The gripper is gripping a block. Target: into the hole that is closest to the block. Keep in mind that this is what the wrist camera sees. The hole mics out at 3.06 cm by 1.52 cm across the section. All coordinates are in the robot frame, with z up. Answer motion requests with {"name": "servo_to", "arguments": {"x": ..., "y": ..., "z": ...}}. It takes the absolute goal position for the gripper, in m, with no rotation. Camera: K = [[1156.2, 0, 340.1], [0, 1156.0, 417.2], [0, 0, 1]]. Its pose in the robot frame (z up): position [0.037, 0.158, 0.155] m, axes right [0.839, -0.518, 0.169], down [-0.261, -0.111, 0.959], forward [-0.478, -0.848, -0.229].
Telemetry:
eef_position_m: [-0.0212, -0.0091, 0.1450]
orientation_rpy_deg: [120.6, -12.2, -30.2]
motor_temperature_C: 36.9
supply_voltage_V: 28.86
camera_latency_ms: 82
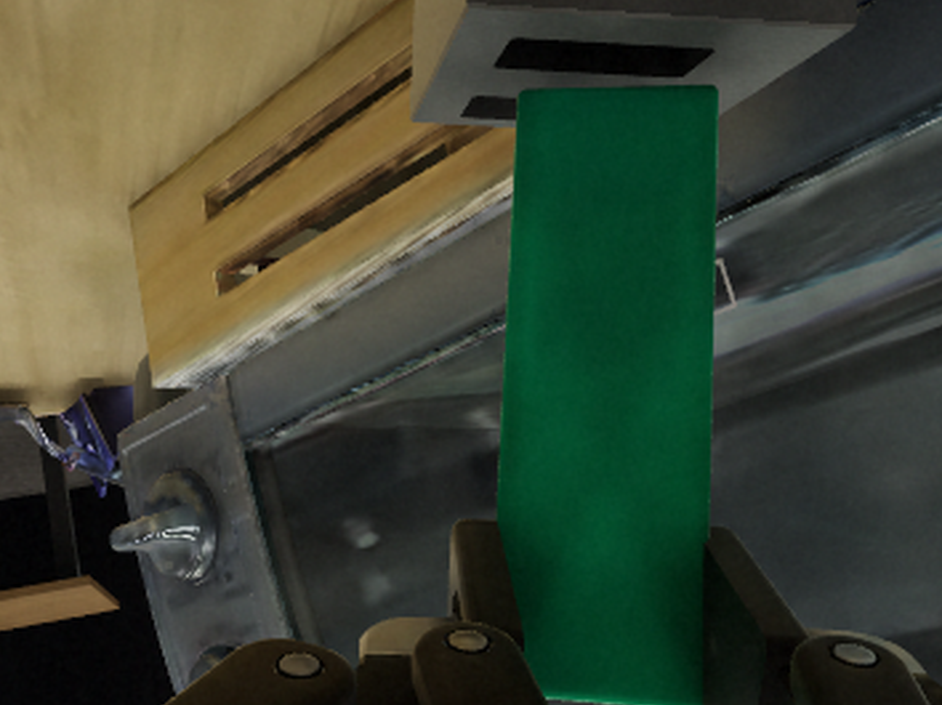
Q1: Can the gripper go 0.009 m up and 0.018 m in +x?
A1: {"name": "servo_to", "arguments": {"x": -0.0032, "y": -0.0091, "z": 0.1540}}

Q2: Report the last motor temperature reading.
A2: 36.9 C
